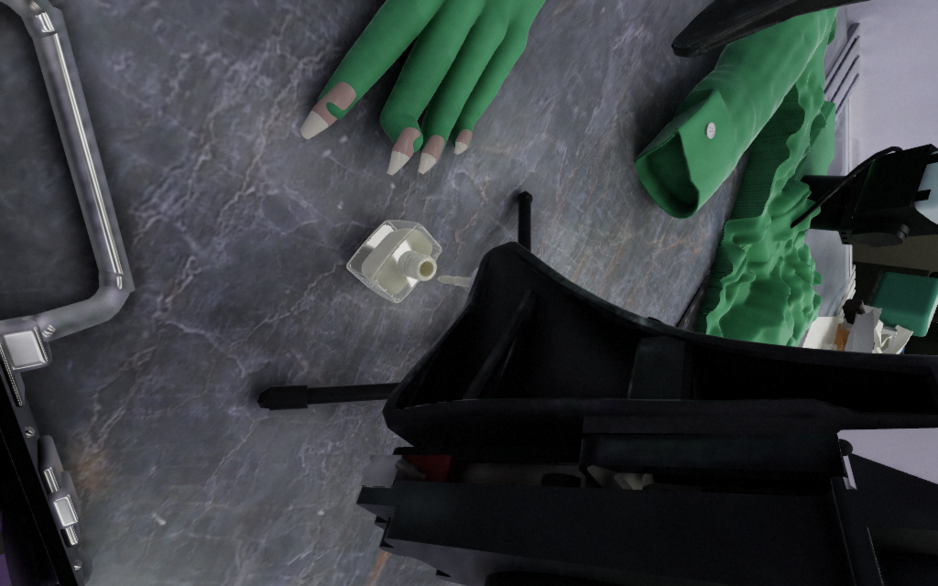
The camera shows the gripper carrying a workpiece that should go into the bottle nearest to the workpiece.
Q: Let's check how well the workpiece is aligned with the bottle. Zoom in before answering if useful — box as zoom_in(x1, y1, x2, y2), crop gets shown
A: zoom_in(390, 220, 490, 320)
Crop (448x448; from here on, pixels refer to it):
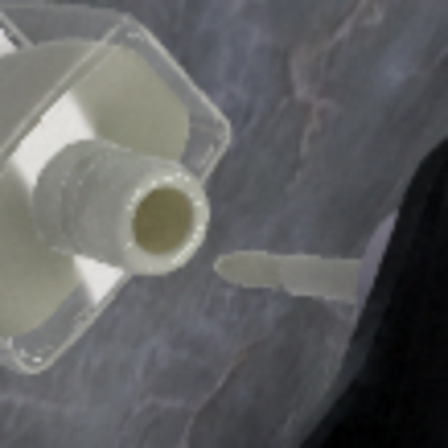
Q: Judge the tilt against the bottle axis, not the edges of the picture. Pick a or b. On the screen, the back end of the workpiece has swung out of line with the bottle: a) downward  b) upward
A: b
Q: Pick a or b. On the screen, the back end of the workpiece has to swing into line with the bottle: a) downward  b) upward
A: a
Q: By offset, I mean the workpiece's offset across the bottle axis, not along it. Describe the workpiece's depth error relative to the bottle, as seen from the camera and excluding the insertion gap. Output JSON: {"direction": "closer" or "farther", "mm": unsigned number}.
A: {"direction": "farther", "mm": 3}
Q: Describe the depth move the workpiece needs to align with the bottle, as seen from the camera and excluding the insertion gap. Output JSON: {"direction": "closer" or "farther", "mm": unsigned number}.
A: {"direction": "closer", "mm": 3}
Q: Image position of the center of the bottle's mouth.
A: x=163, y=221
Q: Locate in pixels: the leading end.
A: x=224, y=265
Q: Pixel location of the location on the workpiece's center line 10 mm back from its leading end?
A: x=292, y=273
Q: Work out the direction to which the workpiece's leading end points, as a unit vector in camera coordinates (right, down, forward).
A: [-0.67, -0.10, 0.73]
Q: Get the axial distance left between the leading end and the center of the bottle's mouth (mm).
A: 7 mm
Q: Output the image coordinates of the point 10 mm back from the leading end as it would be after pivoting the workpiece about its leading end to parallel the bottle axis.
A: x=289, y=285
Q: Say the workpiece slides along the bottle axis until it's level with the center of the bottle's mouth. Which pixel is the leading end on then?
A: x=179, y=251
